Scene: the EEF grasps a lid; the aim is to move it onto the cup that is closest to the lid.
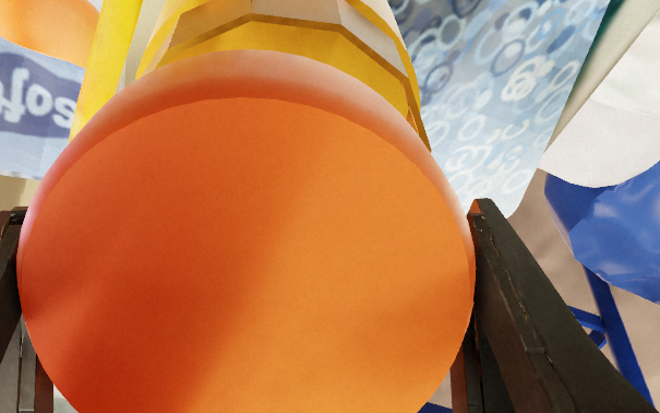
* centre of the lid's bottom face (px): [252, 248]
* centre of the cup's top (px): [276, 169]
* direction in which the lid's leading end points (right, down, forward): [-0.04, -0.47, 0.88]
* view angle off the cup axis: 29.6°
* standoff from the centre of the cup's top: 23 mm
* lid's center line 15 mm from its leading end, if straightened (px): [249, 303]
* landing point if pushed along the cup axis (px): [255, 181]
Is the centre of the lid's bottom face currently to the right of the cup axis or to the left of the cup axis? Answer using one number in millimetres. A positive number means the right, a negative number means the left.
-4
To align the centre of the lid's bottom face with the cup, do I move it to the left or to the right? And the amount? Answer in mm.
right, 4 mm
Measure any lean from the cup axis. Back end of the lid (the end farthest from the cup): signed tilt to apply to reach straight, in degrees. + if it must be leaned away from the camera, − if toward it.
9.6°
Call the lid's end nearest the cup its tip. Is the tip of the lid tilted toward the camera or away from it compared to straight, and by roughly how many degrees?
Away from the camera, 9.6°
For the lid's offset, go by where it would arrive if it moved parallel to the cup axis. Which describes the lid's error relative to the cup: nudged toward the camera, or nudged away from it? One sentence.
It's nudged away from the camera.
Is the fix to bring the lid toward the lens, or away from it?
Toward the lens, 3 mm.
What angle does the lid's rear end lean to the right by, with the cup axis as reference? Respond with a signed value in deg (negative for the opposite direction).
0.7
